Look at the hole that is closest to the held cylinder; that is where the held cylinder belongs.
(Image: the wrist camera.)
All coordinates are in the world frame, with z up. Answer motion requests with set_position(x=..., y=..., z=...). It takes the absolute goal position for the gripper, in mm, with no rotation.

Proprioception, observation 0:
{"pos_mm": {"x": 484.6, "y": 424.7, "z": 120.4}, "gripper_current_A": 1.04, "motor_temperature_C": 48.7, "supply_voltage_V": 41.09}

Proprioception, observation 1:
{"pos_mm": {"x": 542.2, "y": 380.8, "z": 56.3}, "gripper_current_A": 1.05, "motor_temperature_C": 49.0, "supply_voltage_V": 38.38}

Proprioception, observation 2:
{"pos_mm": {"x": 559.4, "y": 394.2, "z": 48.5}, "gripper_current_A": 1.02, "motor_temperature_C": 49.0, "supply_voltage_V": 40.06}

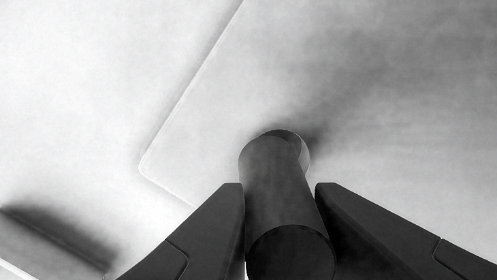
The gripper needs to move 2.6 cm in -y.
set_position(x=559.4, y=368.2, z=48.5)

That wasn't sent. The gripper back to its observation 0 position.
set_position(x=484.6, y=424.7, z=120.4)
